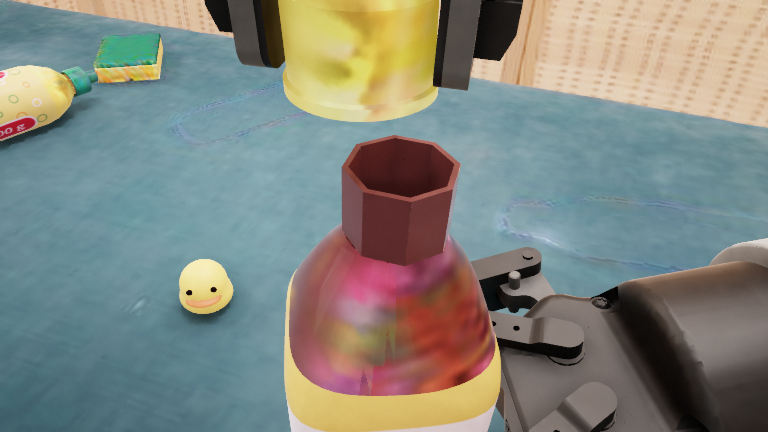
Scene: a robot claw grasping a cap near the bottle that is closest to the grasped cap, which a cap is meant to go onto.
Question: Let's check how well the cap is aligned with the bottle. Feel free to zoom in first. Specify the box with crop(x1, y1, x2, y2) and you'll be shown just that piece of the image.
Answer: crop(150, 0, 510, 360)
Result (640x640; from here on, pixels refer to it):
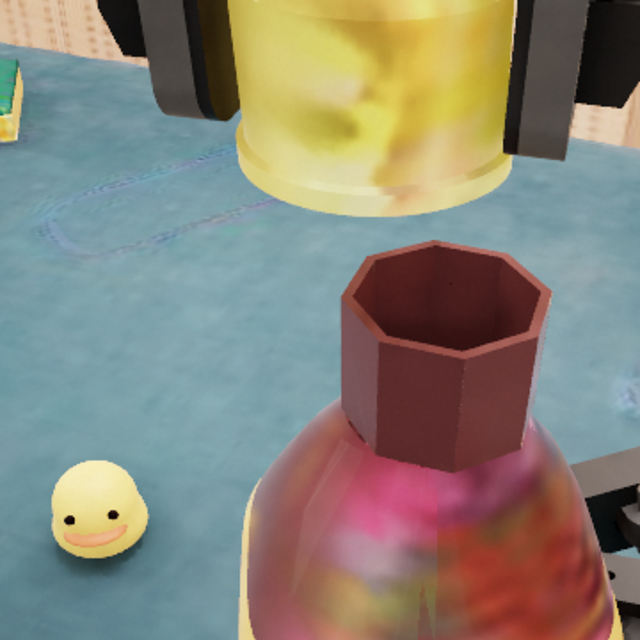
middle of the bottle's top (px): (448, 293)
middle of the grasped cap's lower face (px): (375, 156)
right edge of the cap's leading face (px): (511, 160)
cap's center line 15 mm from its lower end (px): (375, 31)
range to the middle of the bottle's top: 11.9 cm
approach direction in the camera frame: [-0.04, 0.78, 0.62]
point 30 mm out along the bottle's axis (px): (466, 62)
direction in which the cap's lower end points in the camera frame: [-0.02, 0.78, 0.63]
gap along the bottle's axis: 16.5 mm
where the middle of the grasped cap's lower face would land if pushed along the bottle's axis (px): (374, 271)

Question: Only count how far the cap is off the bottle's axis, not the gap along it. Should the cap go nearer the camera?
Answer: Yes

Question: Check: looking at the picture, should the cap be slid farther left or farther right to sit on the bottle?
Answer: Farther right

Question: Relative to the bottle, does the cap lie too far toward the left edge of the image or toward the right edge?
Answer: It lies too far toward the left edge.
